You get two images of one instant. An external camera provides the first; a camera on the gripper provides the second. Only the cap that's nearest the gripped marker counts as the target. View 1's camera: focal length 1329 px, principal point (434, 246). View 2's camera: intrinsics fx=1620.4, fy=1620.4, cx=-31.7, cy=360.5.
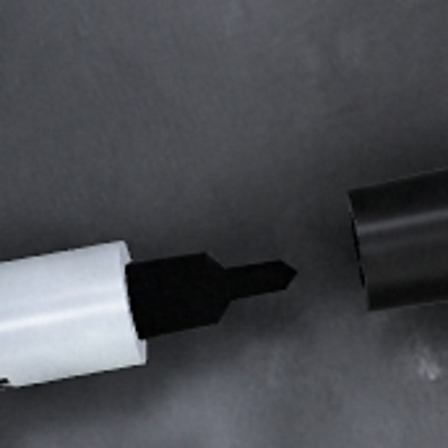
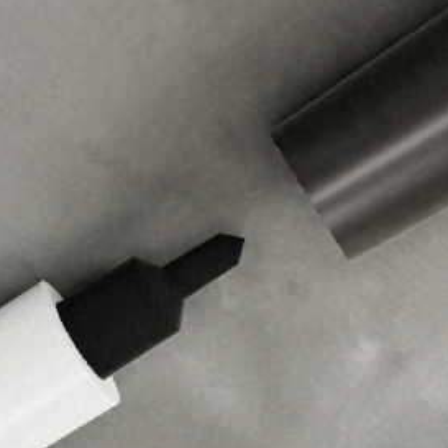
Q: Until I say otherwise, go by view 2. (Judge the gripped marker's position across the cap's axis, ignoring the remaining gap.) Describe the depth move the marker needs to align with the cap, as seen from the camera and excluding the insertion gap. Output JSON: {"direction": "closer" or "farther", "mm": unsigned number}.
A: {"direction": "closer", "mm": 1.6}
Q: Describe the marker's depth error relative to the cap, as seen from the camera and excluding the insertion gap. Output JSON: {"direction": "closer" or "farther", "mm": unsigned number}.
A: {"direction": "farther", "mm": 1.6}
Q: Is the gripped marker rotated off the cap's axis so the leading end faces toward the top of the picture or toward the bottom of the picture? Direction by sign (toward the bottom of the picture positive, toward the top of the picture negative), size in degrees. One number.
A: 0
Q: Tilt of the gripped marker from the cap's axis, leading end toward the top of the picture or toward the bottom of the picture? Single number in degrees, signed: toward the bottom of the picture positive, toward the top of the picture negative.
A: 0
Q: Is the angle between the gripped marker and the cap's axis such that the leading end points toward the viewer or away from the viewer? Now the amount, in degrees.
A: 0°
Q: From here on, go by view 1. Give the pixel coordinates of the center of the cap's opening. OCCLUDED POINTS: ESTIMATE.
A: (357, 251)
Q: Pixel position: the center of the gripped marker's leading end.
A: (298, 271)
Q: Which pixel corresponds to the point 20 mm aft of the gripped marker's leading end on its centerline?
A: (141, 300)
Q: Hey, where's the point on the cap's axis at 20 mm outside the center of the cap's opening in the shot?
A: (201, 279)
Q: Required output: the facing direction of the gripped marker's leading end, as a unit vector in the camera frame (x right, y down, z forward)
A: [0.98, -0.18, 0.11]
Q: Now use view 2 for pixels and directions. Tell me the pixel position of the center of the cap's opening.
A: (308, 197)
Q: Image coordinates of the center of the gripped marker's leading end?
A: (245, 238)
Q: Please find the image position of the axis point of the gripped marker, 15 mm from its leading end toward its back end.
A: (126, 312)
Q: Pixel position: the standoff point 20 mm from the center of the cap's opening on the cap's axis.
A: (146, 298)
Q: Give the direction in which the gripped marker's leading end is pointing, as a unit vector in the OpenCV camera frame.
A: [0.82, -0.52, -0.21]
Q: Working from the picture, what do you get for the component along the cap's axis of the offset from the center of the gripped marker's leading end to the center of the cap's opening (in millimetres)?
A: 7.8
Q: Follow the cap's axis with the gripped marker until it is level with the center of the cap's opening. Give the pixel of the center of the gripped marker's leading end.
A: (309, 198)
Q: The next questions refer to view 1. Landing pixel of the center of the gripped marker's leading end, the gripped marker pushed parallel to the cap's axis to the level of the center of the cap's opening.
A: (358, 260)
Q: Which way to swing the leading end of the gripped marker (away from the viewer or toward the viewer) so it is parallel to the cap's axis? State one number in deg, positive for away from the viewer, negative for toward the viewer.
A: -1
